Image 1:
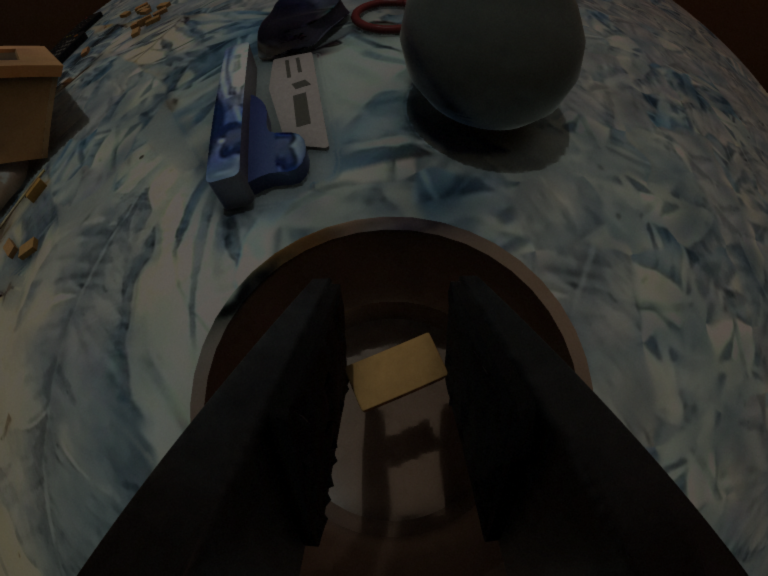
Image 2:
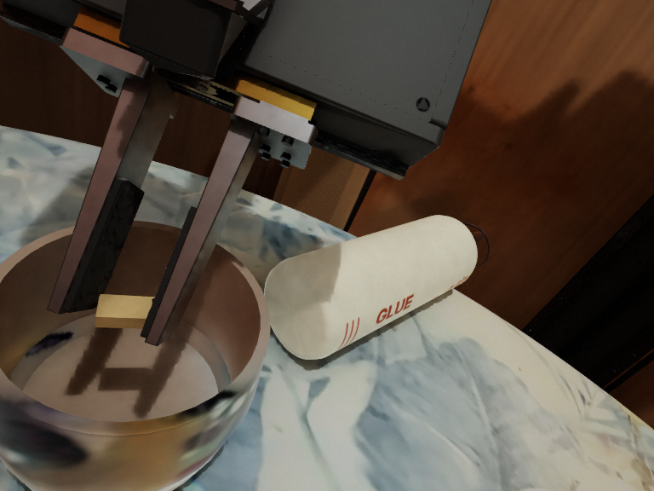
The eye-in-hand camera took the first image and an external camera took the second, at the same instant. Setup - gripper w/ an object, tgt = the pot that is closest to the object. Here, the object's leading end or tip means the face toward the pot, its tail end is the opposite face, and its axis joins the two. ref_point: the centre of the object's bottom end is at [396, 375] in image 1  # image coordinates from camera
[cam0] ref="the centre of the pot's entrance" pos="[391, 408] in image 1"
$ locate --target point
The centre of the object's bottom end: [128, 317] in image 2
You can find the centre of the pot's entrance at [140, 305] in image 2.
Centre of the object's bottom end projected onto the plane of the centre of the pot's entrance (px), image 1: [396, 375]
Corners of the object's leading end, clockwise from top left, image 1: [346, 371], [426, 338], [445, 378], [363, 413]
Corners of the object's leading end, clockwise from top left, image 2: [98, 304], [158, 307], [157, 329], [94, 327]
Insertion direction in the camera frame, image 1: [0.03, 0.38, 0.93]
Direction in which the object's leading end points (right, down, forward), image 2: [-0.34, 0.74, 0.58]
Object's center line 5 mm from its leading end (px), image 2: [129, 307]
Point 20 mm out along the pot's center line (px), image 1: [390, 400]
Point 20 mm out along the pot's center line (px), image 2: [146, 266]
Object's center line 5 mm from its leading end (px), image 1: [396, 371]
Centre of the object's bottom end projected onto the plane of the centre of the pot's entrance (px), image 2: [127, 318]
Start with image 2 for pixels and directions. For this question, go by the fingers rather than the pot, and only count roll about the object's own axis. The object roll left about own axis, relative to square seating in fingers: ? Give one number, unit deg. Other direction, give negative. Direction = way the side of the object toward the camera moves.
-22.3
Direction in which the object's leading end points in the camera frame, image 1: [0.02, 0.38, 0.92]
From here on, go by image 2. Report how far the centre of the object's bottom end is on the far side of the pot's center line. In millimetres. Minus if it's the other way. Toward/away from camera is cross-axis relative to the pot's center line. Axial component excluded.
-6
